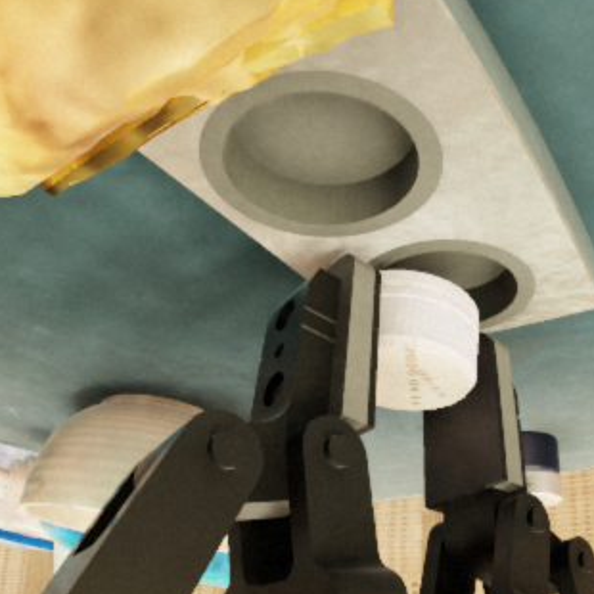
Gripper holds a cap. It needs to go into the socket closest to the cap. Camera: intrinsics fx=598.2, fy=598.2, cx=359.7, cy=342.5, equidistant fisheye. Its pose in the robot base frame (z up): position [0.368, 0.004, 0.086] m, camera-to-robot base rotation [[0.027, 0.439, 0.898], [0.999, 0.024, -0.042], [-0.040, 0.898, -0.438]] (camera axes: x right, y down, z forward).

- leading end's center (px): (405, 313)
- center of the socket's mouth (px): (444, 293)
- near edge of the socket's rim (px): (445, 250)
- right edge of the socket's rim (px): (517, 292)
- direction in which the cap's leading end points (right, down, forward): [0.13, -0.86, 0.49]
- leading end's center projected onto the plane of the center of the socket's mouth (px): (405, 293)
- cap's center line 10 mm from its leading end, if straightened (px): (405, 353)
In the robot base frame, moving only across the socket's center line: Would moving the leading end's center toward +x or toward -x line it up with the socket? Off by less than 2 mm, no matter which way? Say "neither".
neither
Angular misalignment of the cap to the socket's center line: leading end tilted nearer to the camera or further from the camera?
further
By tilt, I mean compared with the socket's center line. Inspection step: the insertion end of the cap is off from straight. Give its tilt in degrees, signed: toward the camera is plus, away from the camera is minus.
-4°
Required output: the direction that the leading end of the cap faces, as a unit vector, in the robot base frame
[0.06, 0.09, -0.99]
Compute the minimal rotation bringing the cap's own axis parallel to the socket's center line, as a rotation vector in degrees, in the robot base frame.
[-5, 4, 0]
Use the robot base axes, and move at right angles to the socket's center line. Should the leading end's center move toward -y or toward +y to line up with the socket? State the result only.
+y
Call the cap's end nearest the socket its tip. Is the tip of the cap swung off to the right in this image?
Yes.
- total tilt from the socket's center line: 6°
